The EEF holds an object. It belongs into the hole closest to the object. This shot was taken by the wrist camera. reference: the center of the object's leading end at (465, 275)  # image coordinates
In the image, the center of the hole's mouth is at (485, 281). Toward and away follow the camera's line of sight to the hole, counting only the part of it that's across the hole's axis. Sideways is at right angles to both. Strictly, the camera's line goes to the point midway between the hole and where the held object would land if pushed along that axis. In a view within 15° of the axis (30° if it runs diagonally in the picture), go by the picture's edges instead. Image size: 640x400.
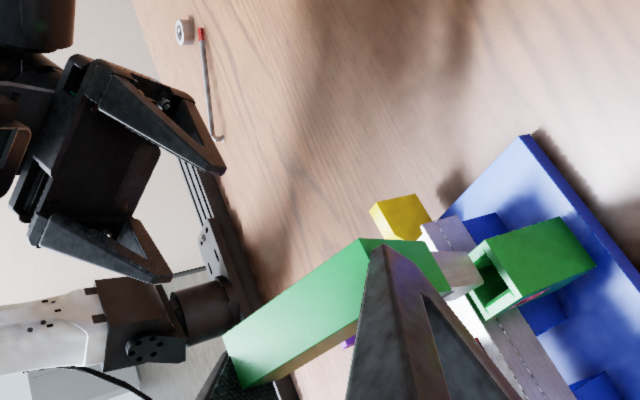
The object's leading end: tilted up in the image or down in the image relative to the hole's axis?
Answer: down
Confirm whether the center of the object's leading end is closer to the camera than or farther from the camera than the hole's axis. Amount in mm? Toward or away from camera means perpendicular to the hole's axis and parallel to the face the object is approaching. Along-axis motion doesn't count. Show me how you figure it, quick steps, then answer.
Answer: Leading end at (465, 275), hole at (485, 281)
Gap along the axis ≈ 8.2 mm
Pushed straight in, it lands at (479, 270)
Its miss has a component of 1.1 px farther from the camera
Scale that way ≈ 1.8 px/mm
Offset = 1.1 / 1.8 = 0.6 mm
Answer: 0.6 mm farther
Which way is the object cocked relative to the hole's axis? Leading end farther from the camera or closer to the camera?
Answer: farther
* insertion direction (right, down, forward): [0.84, -0.17, 0.51]
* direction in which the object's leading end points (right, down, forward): [0.60, 0.09, 0.80]
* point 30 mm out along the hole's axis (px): (431, 301)
